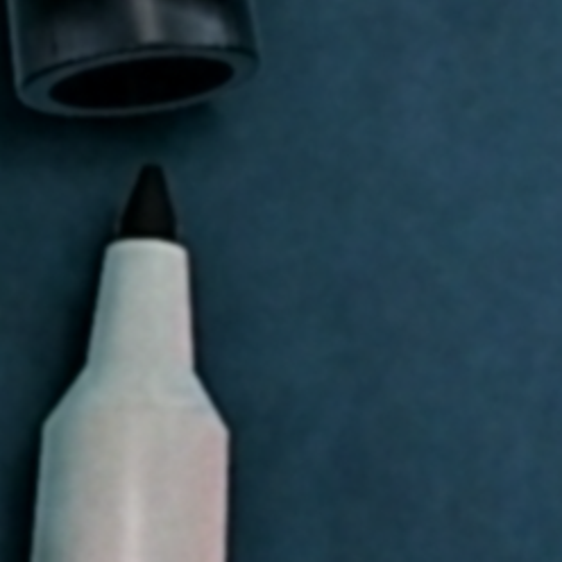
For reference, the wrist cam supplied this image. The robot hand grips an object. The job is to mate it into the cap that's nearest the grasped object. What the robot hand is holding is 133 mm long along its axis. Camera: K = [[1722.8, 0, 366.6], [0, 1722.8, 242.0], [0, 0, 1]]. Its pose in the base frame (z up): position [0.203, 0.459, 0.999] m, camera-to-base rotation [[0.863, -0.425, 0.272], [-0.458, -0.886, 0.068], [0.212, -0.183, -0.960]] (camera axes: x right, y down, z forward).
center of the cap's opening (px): (142, 83)
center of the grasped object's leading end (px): (151, 168)
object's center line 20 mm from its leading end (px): (134, 461)
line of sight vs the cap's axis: 75°
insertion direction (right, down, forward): [-0.15, -0.98, 0.15]
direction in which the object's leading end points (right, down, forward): [0.01, -0.94, 0.33]
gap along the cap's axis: 0.53 cm
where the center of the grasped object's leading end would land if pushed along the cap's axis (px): (141, 92)

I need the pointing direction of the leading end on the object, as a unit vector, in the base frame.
[0.50, 0.85, -0.14]

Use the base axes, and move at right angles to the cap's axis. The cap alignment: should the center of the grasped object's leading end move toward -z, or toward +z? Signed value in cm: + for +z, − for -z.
0.23

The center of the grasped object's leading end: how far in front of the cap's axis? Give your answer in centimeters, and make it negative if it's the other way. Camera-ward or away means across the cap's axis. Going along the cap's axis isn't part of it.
-0.23

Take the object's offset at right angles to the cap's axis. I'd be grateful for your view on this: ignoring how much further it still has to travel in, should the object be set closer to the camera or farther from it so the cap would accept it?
closer

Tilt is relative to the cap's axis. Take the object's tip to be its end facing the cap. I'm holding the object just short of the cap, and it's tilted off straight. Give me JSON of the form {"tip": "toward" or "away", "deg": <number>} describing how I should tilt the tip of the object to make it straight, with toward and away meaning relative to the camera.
{"tip": "toward", "deg": 9}

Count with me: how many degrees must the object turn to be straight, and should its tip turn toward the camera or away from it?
9 degrees, toward the camera.

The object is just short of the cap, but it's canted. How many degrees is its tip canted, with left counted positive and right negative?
-10°

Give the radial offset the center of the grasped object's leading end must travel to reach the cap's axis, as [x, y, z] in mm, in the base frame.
[-0.1, 0.0, 2.3]
